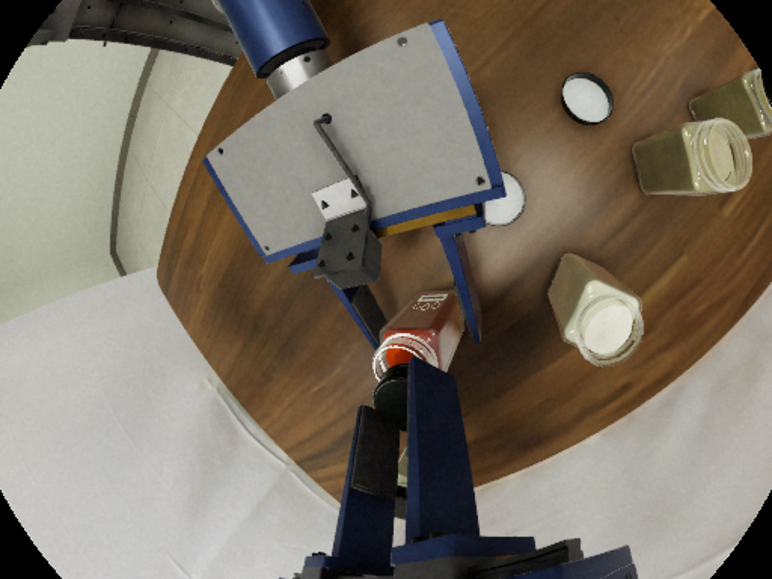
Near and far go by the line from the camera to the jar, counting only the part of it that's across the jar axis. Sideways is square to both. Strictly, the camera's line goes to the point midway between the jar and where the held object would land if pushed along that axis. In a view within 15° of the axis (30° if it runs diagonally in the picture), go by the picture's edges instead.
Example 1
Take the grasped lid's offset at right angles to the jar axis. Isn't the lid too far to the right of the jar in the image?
Yes

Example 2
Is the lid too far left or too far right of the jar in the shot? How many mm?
Right, 13.0 mm

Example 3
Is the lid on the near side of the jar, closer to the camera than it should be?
No

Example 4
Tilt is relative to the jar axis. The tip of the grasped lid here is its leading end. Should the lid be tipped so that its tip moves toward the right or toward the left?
Its tip should move toward the right.

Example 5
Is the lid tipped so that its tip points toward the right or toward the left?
Its tip points toward the left.
